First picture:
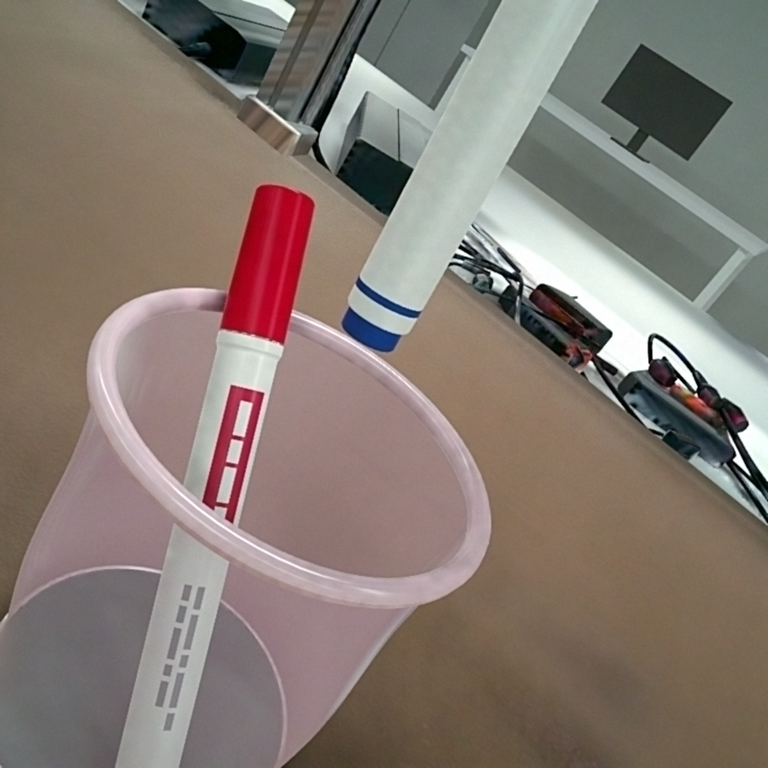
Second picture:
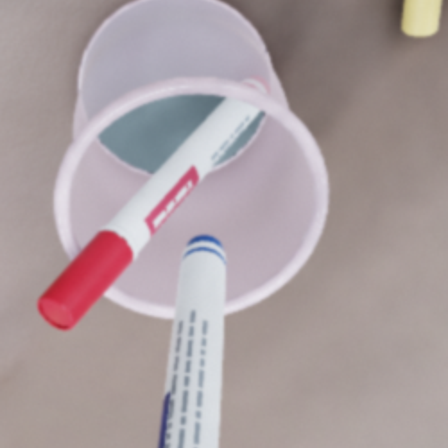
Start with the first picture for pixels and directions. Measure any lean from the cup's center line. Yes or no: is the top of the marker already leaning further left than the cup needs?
yes

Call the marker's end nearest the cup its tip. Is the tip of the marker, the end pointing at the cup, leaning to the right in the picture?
Yes

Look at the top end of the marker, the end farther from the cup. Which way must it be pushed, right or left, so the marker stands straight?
Right

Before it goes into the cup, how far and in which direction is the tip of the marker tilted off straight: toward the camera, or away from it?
7.6° toward the camera

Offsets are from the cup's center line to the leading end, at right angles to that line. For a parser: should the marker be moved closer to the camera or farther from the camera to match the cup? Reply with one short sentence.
It should be moved farther from the camera.
